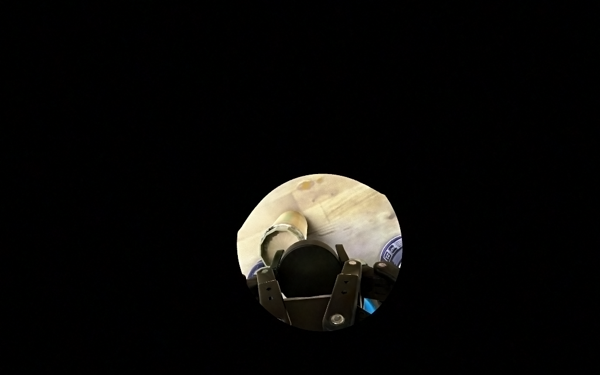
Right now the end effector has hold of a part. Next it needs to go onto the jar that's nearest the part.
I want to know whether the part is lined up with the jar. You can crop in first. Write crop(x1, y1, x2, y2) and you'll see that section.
crop(220, 215, 380, 375)
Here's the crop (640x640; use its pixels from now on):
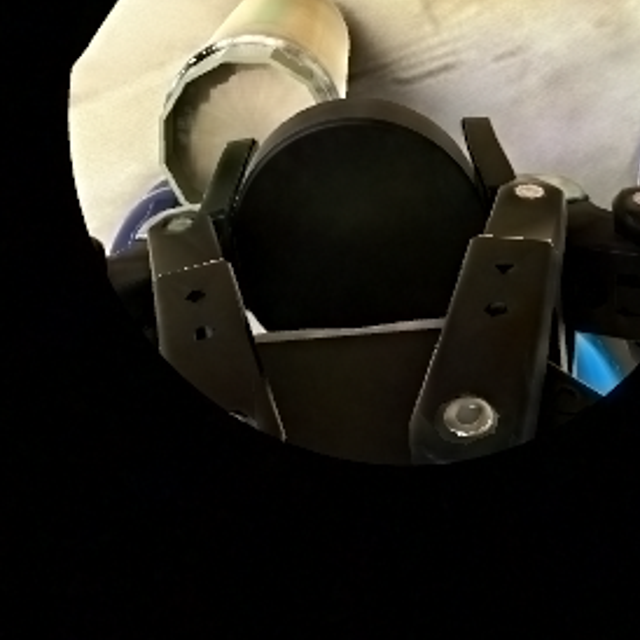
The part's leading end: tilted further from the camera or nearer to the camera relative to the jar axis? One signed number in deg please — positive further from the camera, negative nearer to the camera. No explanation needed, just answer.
0
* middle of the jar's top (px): (245, 144)
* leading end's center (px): (360, 215)
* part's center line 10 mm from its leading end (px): (359, 240)
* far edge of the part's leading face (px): (334, 329)
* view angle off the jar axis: 23°
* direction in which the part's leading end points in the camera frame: [0.07, -0.06, 1.00]
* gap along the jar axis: 0.0266 m
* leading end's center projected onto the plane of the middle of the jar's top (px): (361, 162)
